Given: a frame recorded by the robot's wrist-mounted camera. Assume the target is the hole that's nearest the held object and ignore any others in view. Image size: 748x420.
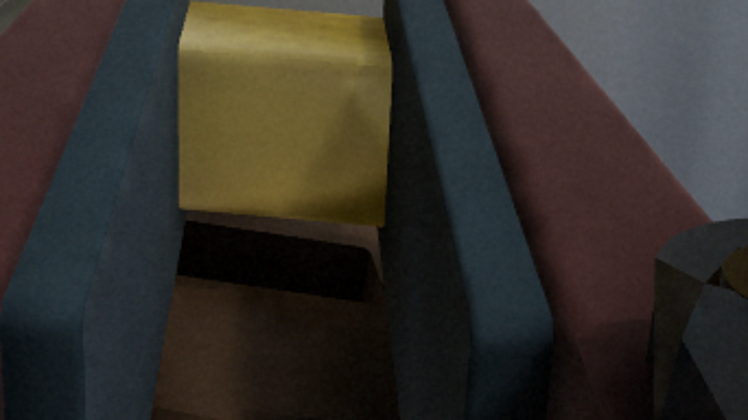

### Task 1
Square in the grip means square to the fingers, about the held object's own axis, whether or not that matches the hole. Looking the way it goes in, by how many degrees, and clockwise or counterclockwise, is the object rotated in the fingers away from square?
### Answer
It's rotated 4° clockwise away from square.

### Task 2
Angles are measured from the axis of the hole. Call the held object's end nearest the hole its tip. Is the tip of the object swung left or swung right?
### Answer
It's swung right.

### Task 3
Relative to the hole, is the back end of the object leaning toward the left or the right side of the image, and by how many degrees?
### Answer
Toward the left side, 6 degrees

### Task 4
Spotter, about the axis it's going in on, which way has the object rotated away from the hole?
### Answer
Clockwise

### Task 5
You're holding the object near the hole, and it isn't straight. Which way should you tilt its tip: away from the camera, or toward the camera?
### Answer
toward

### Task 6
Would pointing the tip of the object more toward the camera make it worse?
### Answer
No

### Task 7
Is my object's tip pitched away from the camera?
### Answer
Yes.

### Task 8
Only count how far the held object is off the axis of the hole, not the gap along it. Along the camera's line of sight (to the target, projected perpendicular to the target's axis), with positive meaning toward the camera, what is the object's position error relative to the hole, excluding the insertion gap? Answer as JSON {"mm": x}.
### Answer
{"mm": 8}

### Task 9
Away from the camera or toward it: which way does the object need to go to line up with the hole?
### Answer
away

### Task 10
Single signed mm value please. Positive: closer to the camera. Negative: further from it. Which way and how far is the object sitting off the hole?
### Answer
8
